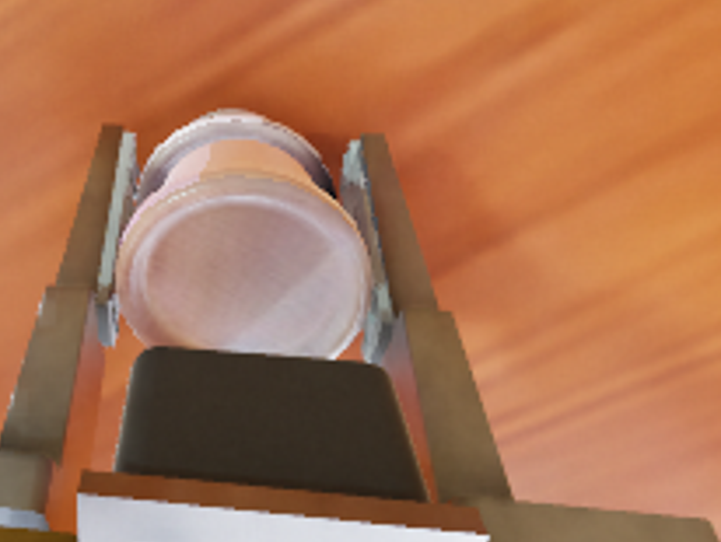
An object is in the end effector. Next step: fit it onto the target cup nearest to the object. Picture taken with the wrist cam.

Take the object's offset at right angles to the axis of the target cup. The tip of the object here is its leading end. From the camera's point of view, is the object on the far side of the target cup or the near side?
The near side

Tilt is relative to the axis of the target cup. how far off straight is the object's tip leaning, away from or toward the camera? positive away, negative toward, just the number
-5.6°

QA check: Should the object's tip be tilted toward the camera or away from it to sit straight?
The tip should be tilted 5.6° away from the camera.
